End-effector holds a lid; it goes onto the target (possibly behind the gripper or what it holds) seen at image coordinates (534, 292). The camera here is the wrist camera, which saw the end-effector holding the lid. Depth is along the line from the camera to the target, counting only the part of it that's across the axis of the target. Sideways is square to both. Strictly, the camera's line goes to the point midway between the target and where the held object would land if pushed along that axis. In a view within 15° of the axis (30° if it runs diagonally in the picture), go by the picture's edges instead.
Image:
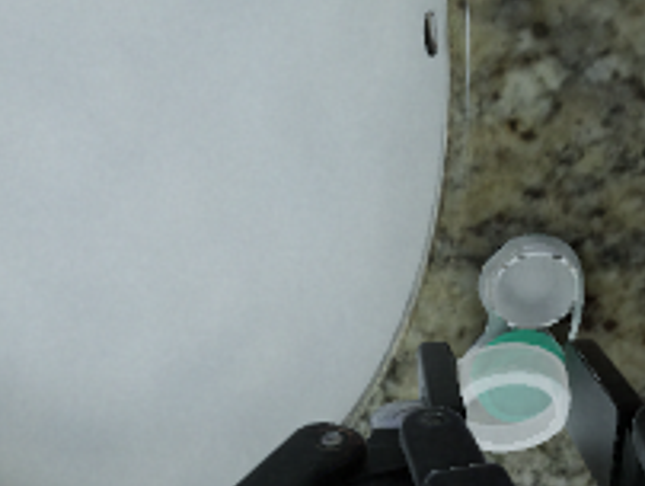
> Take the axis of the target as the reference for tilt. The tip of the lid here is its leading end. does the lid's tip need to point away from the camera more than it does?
yes
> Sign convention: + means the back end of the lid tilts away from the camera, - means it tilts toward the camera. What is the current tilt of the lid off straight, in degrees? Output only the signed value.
+10
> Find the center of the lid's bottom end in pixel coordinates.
(503, 387)
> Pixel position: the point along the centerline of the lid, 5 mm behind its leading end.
(506, 402)
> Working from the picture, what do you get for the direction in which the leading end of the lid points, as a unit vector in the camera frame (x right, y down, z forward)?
[0.00, -0.66, 0.75]
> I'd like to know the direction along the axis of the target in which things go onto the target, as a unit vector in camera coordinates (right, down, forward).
[0.00, -0.51, 0.86]
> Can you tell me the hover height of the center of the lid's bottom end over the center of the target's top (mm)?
44
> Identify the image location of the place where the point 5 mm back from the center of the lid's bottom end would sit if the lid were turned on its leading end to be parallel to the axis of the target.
(506, 400)
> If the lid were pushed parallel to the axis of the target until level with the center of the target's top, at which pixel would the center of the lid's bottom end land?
(477, 298)
